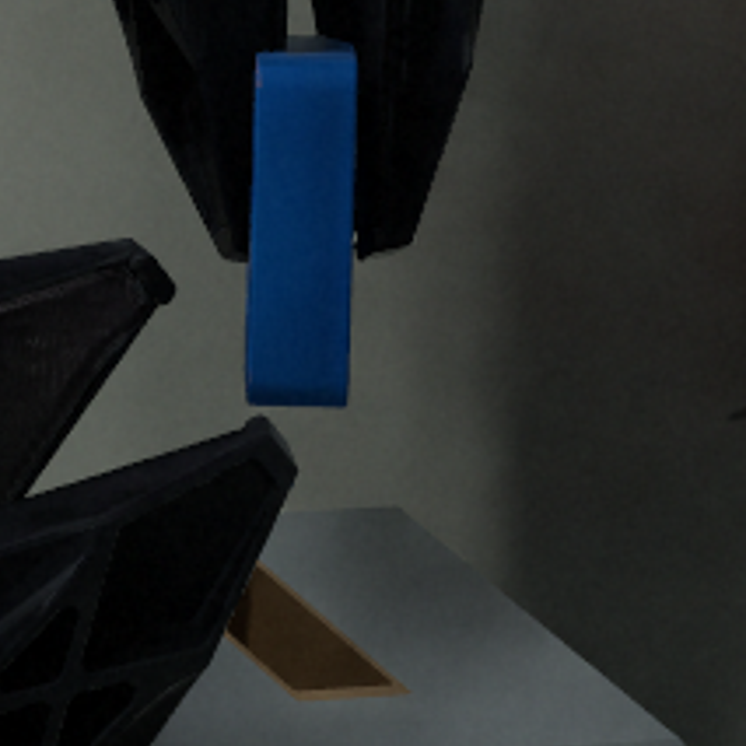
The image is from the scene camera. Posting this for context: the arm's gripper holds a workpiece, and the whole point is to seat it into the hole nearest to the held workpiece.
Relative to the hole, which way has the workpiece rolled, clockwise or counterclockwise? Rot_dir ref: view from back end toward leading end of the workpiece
Clockwise

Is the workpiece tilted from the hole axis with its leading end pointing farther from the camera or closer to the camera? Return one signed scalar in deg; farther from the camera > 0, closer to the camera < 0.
-12

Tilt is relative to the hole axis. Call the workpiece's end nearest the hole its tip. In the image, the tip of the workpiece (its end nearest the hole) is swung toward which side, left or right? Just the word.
right

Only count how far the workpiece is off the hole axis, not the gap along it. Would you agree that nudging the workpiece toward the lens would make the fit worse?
No

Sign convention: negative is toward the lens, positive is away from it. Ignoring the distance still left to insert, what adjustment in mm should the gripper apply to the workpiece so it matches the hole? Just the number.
-2

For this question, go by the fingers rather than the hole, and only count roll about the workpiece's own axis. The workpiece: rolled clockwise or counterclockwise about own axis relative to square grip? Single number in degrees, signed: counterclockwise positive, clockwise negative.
-14
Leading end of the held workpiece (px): (294, 390)
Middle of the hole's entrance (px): (274, 626)
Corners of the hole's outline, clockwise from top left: (157, 569), (255, 563), (394, 684), (294, 691)
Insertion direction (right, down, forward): [-0.08, 0.95, 0.31]
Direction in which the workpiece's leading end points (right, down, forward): [-0.03, 0.99, 0.11]
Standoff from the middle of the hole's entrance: 23 mm
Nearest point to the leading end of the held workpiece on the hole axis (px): (295, 398)
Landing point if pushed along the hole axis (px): (274, 618)
